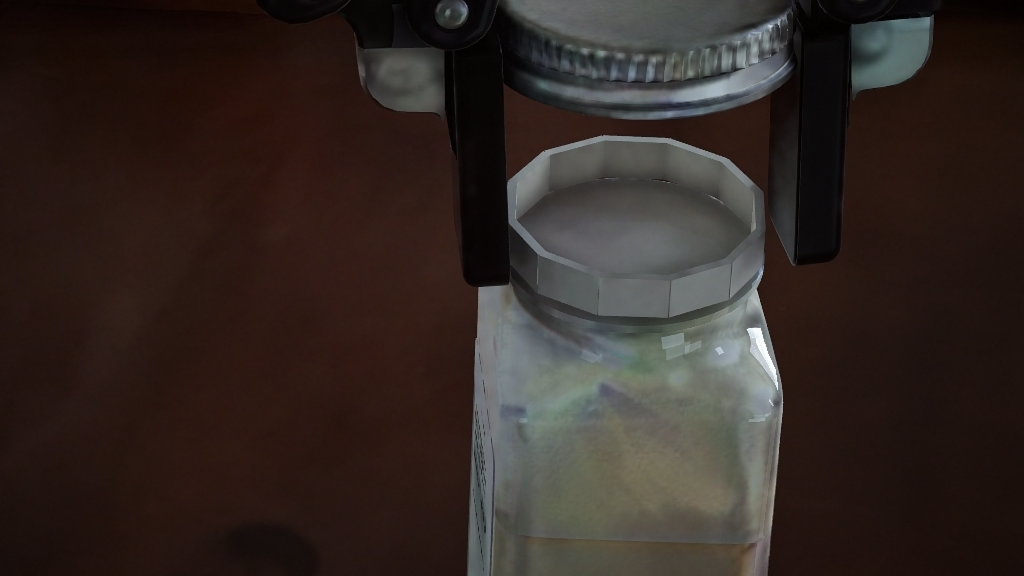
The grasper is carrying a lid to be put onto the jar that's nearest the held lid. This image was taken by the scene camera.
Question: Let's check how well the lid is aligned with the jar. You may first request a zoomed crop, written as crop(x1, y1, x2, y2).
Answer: crop(460, 0, 950, 490)
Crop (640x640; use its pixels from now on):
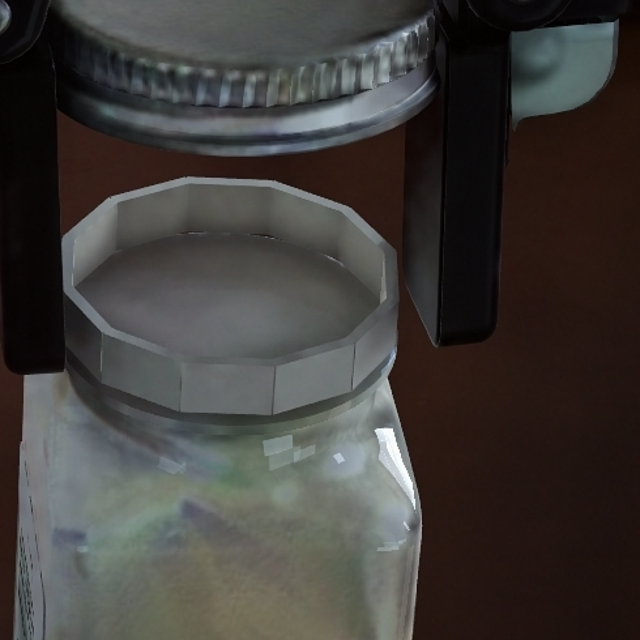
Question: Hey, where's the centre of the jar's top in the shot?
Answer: [229, 267]
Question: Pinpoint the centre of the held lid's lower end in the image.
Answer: [237, 67]
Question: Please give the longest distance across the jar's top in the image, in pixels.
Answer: 342 px
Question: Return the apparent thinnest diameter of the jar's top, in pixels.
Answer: 188 px
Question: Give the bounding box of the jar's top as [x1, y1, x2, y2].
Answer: [58, 176, 399, 365]
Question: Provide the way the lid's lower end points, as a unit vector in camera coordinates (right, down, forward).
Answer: [0.00, 0.87, 0.50]
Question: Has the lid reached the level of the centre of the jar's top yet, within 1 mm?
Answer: no
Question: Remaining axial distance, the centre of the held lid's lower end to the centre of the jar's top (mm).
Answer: 26 mm
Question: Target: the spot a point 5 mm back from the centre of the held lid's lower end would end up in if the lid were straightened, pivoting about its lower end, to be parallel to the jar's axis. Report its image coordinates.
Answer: [239, 26]
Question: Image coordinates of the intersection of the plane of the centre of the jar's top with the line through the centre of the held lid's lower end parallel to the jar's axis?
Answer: [226, 268]
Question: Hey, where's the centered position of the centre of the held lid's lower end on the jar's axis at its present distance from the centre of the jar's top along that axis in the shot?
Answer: [240, 66]
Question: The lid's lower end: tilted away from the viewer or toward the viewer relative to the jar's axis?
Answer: toward
